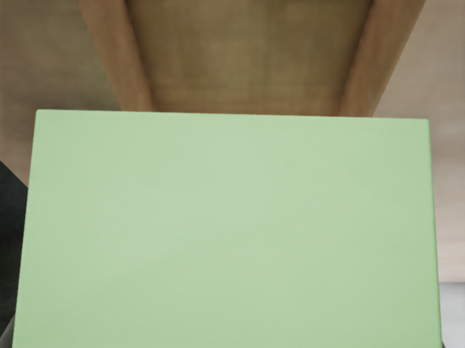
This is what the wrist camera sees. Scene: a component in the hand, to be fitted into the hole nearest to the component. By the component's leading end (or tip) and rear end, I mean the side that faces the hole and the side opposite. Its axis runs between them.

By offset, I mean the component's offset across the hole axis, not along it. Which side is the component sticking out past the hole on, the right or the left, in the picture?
left
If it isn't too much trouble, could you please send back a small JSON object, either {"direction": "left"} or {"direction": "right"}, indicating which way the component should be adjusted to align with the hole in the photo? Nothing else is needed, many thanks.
{"direction": "right"}
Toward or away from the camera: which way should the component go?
Toward the camera
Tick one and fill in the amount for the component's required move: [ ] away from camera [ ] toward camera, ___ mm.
Toward camera, 2.3 mm
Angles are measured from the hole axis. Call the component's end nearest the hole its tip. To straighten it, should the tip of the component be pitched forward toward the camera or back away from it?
The tip should be pitched back away from the camera.
